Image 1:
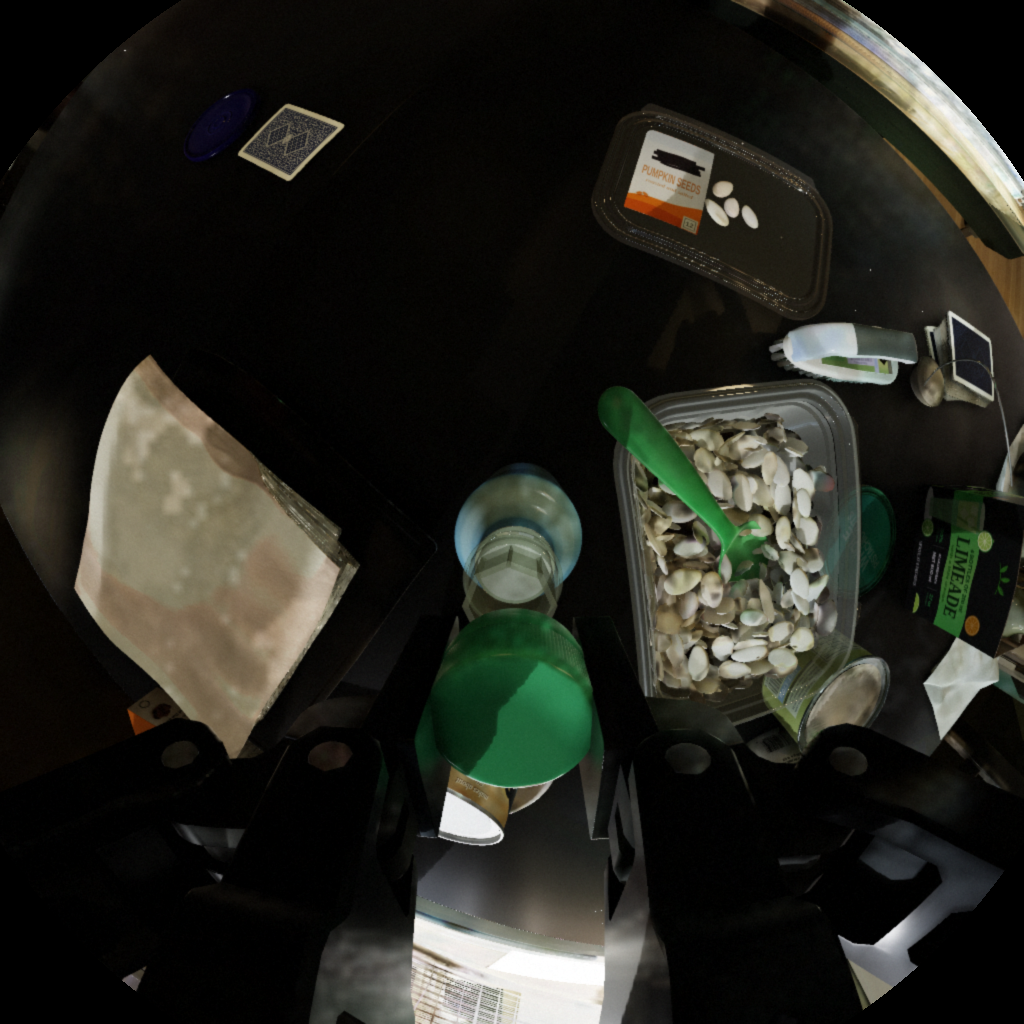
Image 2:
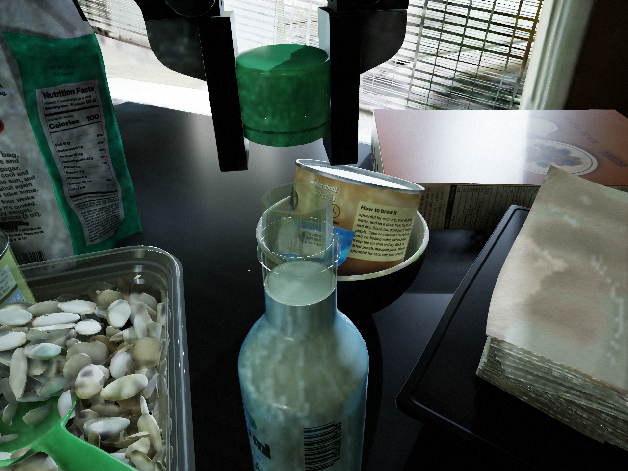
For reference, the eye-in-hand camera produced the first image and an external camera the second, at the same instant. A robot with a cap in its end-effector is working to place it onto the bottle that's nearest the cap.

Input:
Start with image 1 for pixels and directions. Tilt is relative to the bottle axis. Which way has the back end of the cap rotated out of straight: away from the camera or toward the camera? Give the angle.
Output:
Toward the camera, 4.8°

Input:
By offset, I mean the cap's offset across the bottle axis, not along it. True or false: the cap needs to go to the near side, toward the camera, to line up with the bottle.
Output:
True

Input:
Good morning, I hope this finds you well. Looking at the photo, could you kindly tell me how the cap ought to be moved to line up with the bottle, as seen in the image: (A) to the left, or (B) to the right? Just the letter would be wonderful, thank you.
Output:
A
